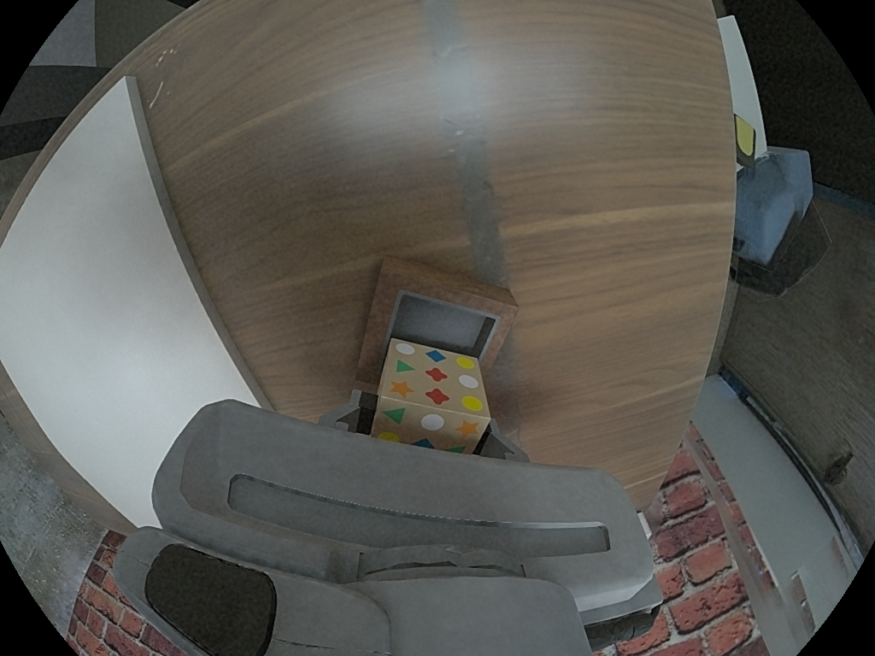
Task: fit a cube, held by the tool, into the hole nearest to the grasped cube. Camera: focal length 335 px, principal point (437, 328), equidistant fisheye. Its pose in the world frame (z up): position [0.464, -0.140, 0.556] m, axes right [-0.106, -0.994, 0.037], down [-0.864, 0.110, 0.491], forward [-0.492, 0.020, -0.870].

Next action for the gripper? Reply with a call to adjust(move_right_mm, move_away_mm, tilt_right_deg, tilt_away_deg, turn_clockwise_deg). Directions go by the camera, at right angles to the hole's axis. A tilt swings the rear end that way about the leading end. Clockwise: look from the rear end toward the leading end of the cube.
adjust(8.3, -25.2, 1, 1, 1)
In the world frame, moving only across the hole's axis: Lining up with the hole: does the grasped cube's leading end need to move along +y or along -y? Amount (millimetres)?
10.6 mm -y
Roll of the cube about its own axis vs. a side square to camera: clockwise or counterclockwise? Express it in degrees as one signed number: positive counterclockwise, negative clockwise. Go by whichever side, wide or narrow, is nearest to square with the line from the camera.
-15
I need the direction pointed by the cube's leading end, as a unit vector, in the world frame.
[-0.02, -0.01, -1.00]
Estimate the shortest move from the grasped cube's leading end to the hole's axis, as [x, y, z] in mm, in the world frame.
[24.3, -10.6, 0.0]
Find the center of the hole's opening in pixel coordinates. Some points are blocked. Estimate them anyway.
(435, 347)
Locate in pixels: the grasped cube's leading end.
(423, 382)
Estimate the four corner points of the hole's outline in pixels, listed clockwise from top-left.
(402, 293), (496, 319), (463, 391), (380, 372)
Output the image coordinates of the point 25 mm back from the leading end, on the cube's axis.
(423, 408)
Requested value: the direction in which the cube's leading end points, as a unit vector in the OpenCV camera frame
[-0.03, -0.47, 0.88]
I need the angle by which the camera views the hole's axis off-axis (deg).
33
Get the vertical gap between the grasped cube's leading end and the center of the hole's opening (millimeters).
1.8
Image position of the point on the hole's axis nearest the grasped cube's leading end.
(436, 348)
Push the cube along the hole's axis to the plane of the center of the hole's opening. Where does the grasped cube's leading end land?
(423, 380)
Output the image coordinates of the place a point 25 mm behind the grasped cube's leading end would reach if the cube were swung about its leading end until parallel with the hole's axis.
(423, 409)
